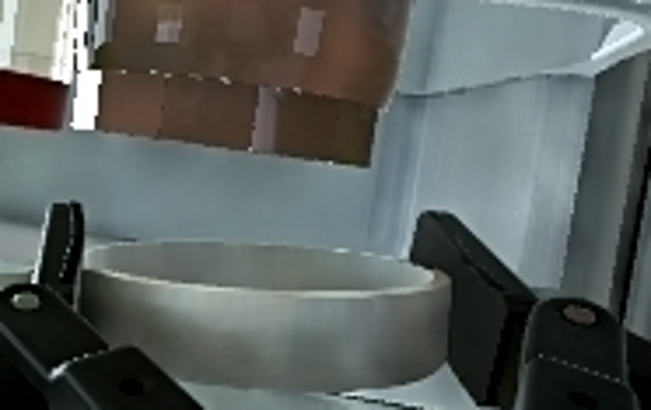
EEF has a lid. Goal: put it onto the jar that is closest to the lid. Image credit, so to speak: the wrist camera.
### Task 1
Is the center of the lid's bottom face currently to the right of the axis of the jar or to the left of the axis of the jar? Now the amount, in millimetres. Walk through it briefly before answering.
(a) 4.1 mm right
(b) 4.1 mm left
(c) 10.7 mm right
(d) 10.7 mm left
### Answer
Leading end at (250, 261), jar at (217, 147)
Gap along the axis ≈ 22.1 mm
Pushed straight on, it lands at (266, 153)
Its miss has a component of 50.2 px to the right
Scale that way ≈ 4.69 px/mm
Offset = 50.2 / 4.69 = 10.7 mm
=> c
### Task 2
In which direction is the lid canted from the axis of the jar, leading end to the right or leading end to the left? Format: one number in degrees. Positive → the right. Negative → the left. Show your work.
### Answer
Leading end at (250, 261)
10 mm back along its center line: (249, 310)
If it were straight, that would be at (243, 309)
The difference has a component of 5.7 px to the right
At about 5.01 px/mm, that's 5.7 / 5.01 = 1.1 mm
Its back end leans asin(1.1 / 10) = 6° that way, so its leading end points to the left
=> -6
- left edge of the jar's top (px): (76, 127)
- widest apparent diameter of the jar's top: 295 px
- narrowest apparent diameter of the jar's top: 4 px
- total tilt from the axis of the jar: 7°
